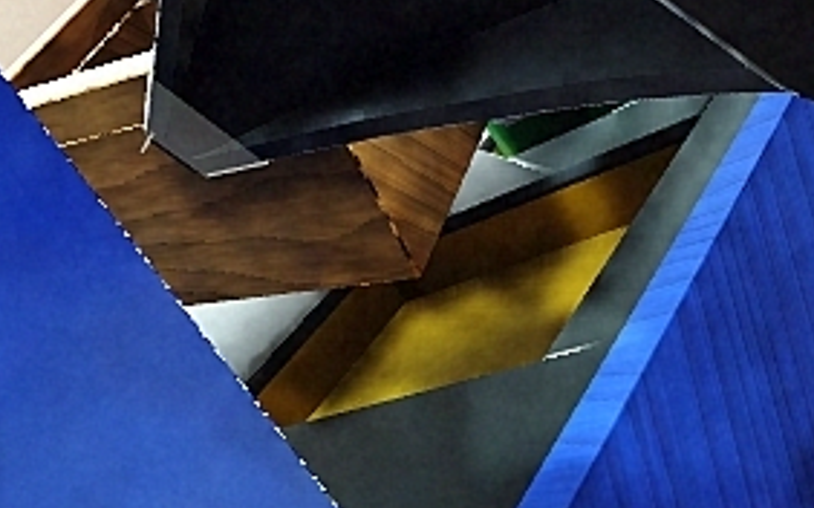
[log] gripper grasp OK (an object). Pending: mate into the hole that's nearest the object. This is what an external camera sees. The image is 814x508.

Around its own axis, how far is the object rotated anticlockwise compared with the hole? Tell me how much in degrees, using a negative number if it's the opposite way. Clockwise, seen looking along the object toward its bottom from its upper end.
6
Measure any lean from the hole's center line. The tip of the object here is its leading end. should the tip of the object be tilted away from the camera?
no
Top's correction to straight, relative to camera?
18° away from the camera.
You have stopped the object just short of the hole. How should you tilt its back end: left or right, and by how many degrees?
Left, 5°
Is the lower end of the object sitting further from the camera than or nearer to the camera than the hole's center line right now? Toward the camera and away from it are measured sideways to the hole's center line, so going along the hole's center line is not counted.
Further
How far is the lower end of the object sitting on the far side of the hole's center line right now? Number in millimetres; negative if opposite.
22.1
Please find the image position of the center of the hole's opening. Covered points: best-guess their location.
[431, 289]
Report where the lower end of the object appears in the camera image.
[299, 193]
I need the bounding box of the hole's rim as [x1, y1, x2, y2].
[183, 114, 700, 452]
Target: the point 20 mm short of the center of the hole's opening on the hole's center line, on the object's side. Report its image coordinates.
[341, 158]
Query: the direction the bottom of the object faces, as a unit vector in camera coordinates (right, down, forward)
[0.47, 0.77, 0.43]
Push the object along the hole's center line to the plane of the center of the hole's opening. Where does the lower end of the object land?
[362, 283]
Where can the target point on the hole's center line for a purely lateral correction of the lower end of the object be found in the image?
[359, 184]
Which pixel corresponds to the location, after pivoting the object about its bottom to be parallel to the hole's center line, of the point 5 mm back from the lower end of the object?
[279, 164]
